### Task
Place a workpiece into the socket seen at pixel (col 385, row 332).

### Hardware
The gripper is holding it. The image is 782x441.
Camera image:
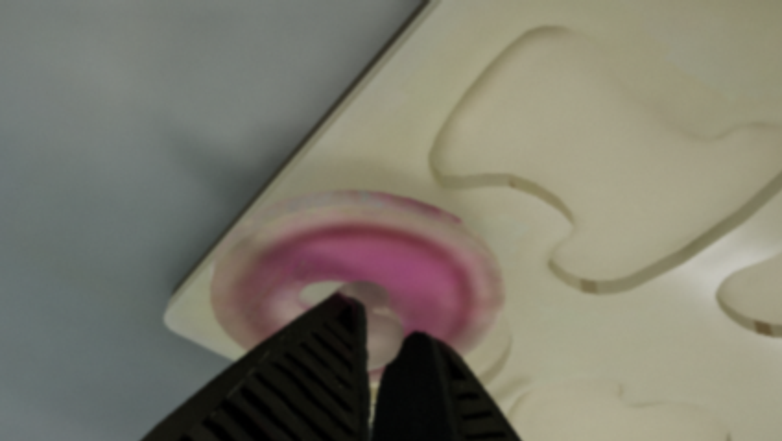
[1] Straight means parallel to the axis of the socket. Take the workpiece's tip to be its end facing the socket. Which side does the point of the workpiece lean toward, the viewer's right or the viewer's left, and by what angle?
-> The viewer's left, 10°
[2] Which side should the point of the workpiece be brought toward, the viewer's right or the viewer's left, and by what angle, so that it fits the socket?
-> The viewer's right, 10°
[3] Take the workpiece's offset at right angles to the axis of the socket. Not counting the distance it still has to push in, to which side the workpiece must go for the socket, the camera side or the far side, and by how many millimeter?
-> To the far side, 19.1 mm.
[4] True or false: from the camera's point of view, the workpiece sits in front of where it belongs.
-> True
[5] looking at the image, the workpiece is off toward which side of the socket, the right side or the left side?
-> the left side
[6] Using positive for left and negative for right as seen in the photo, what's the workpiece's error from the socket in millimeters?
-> +5.0 mm
